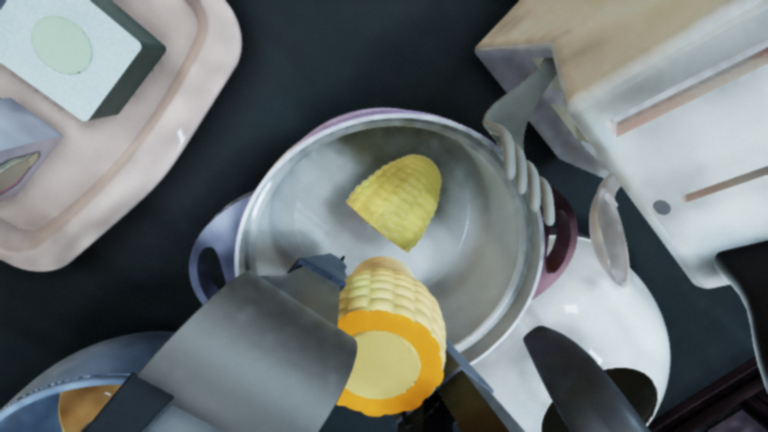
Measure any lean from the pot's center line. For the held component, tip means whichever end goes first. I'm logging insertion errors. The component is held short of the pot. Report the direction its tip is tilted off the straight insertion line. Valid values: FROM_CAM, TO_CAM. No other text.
FROM_CAM
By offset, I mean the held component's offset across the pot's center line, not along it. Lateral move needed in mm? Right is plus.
5.7 mm
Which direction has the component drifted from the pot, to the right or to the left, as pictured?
It has drifted to the left.
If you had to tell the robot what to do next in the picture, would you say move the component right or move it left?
I'd say move it right.
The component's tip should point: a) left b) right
a
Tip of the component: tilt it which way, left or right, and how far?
9° to the left
